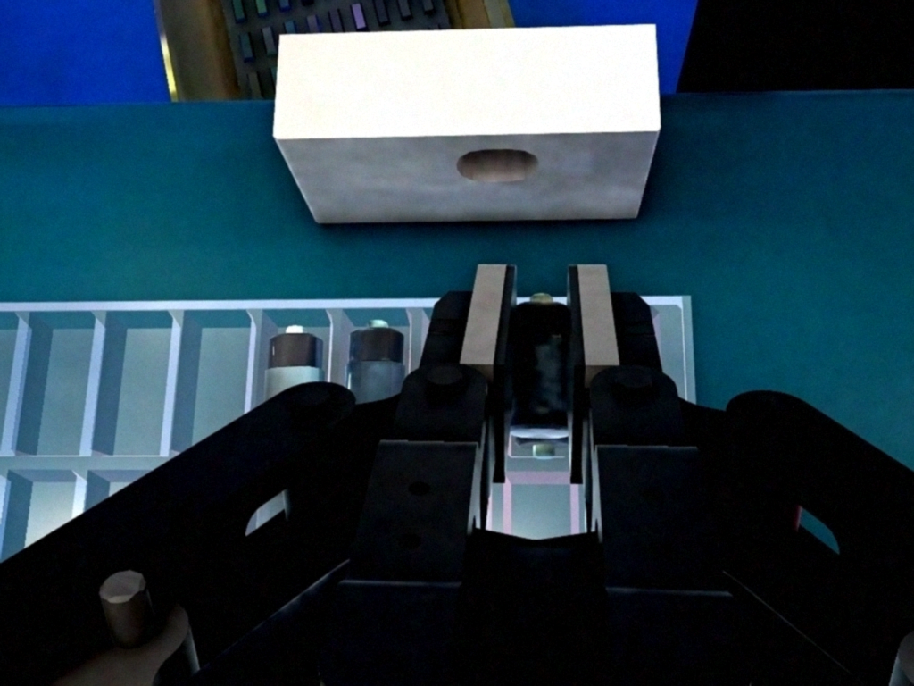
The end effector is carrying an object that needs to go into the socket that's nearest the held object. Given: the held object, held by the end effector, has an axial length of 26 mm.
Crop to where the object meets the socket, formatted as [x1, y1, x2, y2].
[240, 100, 720, 580]
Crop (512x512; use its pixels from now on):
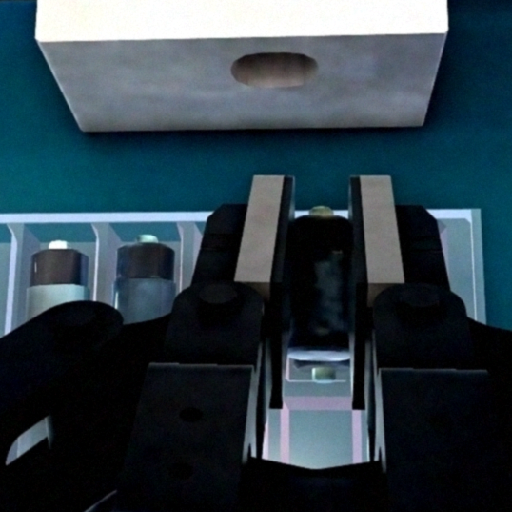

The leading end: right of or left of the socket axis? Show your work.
Leading end at (321, 209), socket at (274, 70)
Gap along the axis ≈ 25.2 mm
Pushed straight in, it lands at (319, 79)
Its miss has a component of 44.4 px right
Scale that way ≈ 5.49 px/mm
Offset = 44.4 / 5.49 = 8.1 mm
Final answer: right

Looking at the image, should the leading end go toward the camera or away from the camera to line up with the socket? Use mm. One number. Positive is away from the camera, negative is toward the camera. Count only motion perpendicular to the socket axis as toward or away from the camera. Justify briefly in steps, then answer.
Leading end at (321, 209), socket at (274, 70)
Gap along the axis ≈ 25.2 mm
Pushed straight in, it lands at (319, 79)
Its miss has a component of 9.7 px away from the camera
Scale that way ≈ 2.42 px/mm
Offset = 9.7 / 2.42 = 4.0 mm
Final answer: -4.0

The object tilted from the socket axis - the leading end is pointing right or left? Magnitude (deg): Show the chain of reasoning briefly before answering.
Leading end at (321, 209)
20 mm back along its center line: (320, 319)
If it were straight, that would be at (322, 319)
The difference has a component of 2.4 px left
At about 5.81 px/mm, that's 2.4 / 5.81 = 0.4 mm
Its rear end leans asin(0.4 / 20) = 1° that way, so its leading end points right
Final answer: right, 1°
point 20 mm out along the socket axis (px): (275, 174)
